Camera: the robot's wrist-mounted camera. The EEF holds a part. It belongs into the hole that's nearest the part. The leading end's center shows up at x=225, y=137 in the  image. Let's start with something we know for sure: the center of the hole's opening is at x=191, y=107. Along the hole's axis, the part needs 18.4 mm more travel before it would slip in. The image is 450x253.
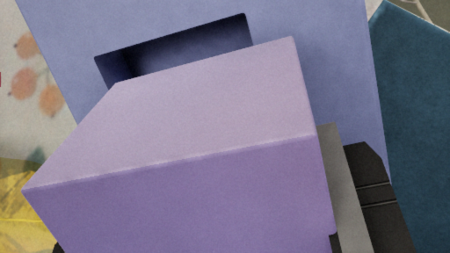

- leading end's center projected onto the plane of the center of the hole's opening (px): x=230, y=113
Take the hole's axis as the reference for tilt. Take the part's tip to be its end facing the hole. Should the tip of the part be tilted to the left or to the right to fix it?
The tip should be tilted to the right.
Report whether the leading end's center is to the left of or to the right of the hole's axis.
right
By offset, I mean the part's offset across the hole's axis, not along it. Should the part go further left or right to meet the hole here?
left
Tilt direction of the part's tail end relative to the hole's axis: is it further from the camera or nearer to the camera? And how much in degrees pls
further, 4 deg
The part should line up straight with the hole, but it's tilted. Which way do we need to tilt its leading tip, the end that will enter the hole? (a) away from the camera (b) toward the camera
a
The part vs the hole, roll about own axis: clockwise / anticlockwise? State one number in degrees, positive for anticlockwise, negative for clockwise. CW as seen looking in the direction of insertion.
0
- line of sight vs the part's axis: 32 deg
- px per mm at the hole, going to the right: 2.8
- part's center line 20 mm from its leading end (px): x=219, y=176
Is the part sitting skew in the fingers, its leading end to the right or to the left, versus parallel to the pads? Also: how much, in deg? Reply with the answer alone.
0 deg
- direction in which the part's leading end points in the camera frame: [0.08, -0.49, 0.87]
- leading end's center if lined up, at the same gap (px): x=181, y=130
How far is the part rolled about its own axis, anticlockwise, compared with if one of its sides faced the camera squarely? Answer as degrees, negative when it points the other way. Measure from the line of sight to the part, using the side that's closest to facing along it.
+25
